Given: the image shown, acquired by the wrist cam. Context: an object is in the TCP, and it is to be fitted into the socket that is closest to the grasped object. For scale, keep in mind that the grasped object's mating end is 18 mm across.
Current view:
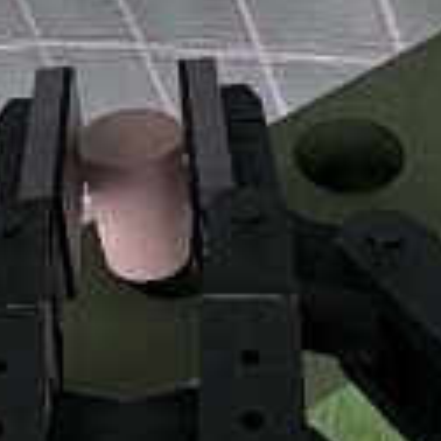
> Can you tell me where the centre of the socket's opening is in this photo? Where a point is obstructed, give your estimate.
[173, 253]
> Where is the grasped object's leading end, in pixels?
[148, 254]
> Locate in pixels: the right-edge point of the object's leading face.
[190, 248]
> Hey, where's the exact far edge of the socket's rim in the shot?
[166, 211]
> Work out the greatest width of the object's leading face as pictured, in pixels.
85 px
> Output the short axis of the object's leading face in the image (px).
54 px
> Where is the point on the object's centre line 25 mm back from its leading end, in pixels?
[130, 143]
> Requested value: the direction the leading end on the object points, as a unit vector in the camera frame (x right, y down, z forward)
[0.16, 0.89, 0.44]
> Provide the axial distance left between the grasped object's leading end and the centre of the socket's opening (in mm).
4 mm
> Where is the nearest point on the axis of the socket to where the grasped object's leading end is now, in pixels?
[171, 239]
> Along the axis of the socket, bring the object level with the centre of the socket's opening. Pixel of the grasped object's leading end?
[150, 269]
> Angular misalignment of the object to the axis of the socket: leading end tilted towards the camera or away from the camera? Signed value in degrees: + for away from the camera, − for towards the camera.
-10
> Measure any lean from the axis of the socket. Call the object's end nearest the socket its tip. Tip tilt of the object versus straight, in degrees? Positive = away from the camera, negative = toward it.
-10°
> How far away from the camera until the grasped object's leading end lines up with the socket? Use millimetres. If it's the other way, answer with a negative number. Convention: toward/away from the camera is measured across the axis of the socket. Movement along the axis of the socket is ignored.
+3
